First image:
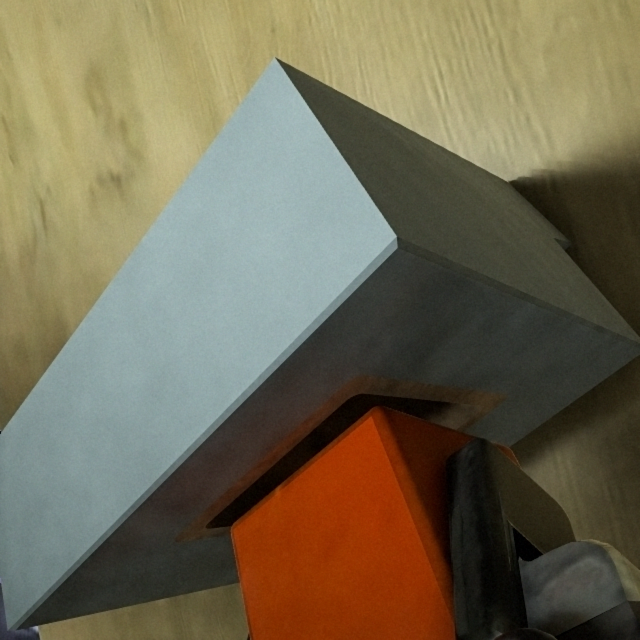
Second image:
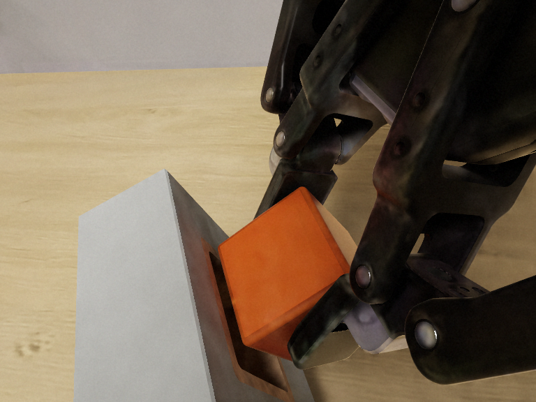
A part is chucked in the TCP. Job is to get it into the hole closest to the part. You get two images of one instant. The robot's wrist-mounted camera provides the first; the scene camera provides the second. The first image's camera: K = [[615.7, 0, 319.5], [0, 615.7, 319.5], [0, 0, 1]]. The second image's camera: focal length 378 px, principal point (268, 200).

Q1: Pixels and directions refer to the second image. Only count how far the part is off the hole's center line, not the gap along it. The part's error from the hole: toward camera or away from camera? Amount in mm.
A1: Away from camera, 1 mm.

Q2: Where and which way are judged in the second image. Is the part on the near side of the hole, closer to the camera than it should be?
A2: No

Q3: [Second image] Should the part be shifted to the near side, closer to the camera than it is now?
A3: Yes

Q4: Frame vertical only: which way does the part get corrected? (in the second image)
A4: Toward the bottom

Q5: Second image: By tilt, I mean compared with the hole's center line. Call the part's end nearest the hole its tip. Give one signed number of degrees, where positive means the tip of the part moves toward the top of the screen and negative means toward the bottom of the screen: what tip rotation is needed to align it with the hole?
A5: 4.8

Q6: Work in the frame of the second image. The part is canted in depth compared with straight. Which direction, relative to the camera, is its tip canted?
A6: Away from the camera

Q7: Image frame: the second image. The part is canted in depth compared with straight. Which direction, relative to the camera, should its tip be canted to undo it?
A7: Toward the camera

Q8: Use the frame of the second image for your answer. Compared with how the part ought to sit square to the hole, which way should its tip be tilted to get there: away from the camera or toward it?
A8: Toward it
